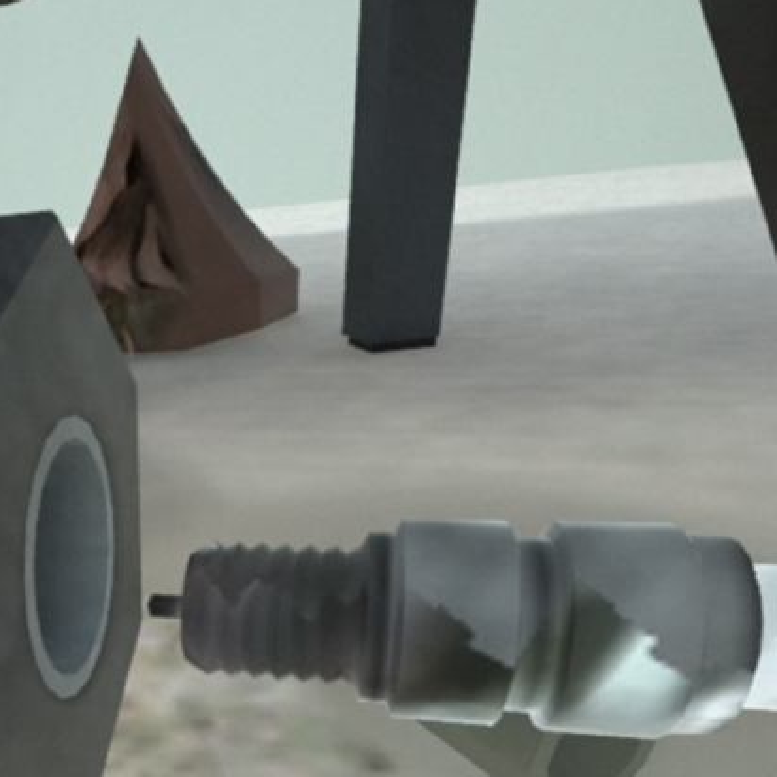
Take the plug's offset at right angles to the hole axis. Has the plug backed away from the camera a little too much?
Yes
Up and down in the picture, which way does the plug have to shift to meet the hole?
Up
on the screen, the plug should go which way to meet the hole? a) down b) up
b
